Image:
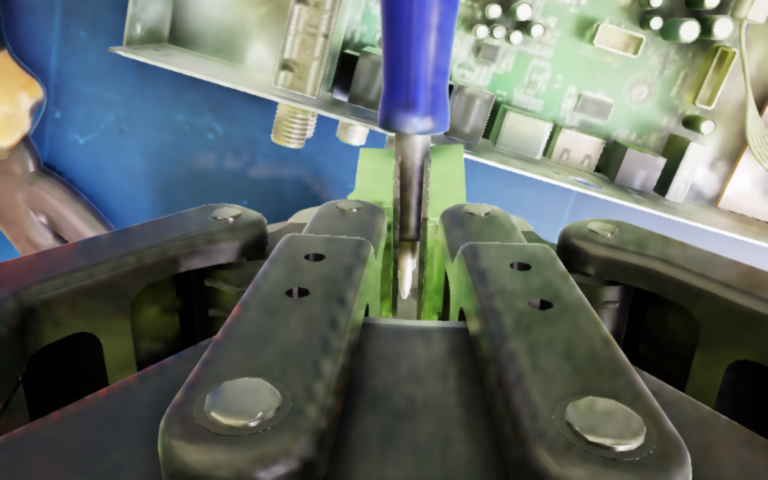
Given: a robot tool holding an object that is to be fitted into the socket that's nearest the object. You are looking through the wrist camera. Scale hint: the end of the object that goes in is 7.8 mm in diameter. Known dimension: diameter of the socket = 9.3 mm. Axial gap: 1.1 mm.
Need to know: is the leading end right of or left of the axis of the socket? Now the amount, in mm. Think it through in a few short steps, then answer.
Leading end at (404, 298), socket at (428, 294)
Gap along the axis ≈ 1.1 mm
Pushed straight in, it lands at (404, 302)
Its miss has a component of 23.6 px left
Scale that way ≈ 4.26 px/mm
Offset = 23.6 / 4.26 = 5.5 mm
Answer: 5.5 mm left

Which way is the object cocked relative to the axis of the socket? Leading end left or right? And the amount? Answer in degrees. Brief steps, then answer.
Leading end at (404, 298)
50 mm back along its center line: (415, 74)
If it were straight, that would be at (416, 74)
The difference has a component of 1.4 px left
At about 4.81 px/mm, that's 1.4 / 4.81 = 0.3 mm
Its back end leans asin(0.3 / 50) = 0° that way
Answer: 0 degrees

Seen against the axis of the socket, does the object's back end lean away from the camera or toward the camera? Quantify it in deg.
7 degrees away

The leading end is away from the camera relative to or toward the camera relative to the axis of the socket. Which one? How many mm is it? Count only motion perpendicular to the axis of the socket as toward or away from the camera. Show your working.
Leading end at (404, 298), socket at (428, 294)
Gap along the axis ≈ 1.1 mm
Pushed straight in, it lands at (404, 302)
Its miss has a component of 9.4 px toward the camera
Scale that way ≈ 1.81 px/mm
Offset = 9.4 / 1.81 = 5.2 mm
Answer: 5.2 mm toward

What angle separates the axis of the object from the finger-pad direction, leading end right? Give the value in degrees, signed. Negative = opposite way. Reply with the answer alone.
0
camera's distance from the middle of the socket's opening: 14.8 cm
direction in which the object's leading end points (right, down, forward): [-0.04, 0.97, 0.22]
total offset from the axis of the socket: 7.6 mm
